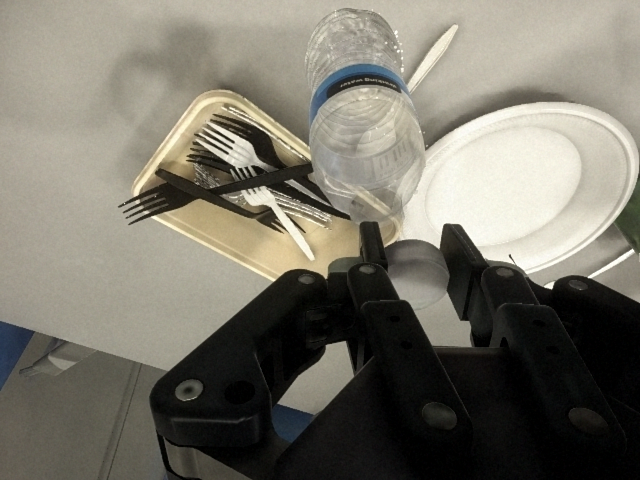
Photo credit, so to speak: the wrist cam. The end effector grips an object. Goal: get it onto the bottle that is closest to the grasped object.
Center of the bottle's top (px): x=377, y=221
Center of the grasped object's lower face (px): x=407, y=265
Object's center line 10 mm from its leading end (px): x=411, y=283
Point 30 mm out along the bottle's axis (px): x=385, y=273
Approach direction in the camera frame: [-0.01, -0.71, 0.70]
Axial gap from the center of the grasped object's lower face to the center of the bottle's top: 26.8 mm
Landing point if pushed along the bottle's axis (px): x=397, y=220
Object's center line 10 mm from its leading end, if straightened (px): x=411, y=285
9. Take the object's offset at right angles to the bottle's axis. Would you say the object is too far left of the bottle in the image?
No
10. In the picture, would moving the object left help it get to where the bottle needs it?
Yes
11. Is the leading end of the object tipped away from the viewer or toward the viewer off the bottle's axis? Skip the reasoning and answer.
Away
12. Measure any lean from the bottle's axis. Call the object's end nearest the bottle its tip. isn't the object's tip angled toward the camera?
no
